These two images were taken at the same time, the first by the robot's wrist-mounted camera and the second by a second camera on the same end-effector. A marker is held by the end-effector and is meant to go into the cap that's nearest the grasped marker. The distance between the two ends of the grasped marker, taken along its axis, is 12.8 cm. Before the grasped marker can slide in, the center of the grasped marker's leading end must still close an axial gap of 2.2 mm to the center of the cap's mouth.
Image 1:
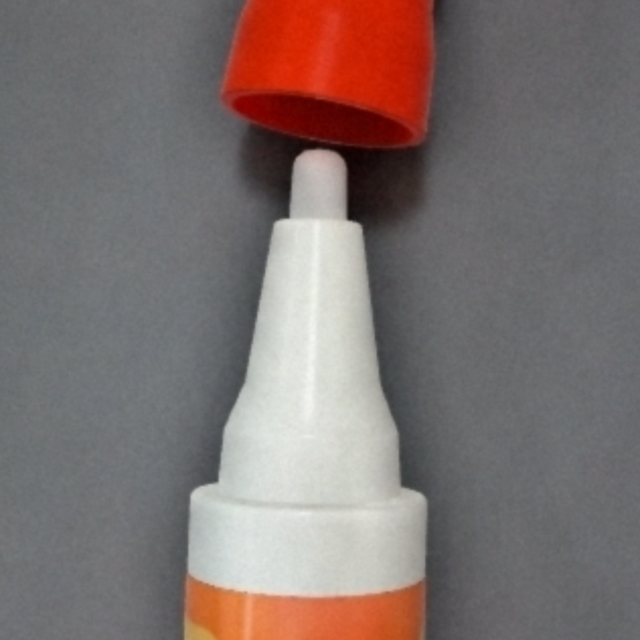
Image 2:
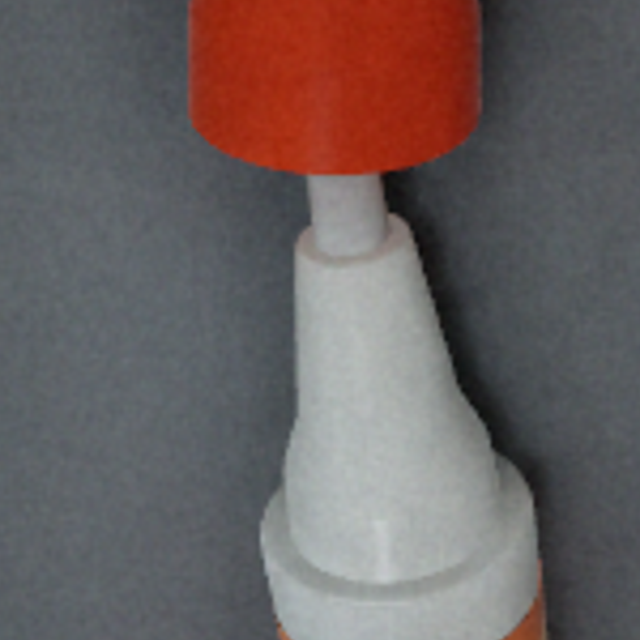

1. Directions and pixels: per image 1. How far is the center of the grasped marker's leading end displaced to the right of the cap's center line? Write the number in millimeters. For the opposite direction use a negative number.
0.2

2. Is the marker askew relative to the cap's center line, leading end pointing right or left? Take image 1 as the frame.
Left

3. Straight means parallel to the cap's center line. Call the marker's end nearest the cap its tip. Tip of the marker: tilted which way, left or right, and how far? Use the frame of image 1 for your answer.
8° to the left

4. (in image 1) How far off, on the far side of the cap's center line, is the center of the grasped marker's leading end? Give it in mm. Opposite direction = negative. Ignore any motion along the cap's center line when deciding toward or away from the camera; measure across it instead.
-0.2

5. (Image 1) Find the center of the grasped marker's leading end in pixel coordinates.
(320, 151)

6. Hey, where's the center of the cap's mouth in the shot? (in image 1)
(322, 121)

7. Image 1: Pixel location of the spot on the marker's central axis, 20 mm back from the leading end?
(311, 441)

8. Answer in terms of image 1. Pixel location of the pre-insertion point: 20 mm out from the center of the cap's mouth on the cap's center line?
(271, 405)

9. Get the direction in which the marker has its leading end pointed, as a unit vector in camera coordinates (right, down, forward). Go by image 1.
[0.03, -1.00, 0.05]

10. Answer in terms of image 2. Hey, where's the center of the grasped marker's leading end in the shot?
(339, 149)

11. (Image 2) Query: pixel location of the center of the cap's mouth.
(334, 108)

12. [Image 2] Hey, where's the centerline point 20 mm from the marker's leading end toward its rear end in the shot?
(388, 465)

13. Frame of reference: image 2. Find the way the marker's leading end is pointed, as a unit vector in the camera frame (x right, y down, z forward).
[-0.12, -0.83, -0.55]

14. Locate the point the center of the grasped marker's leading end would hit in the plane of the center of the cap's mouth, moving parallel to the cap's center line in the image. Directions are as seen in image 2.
(339, 110)

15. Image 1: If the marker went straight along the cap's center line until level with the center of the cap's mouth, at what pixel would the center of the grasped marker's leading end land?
(325, 120)
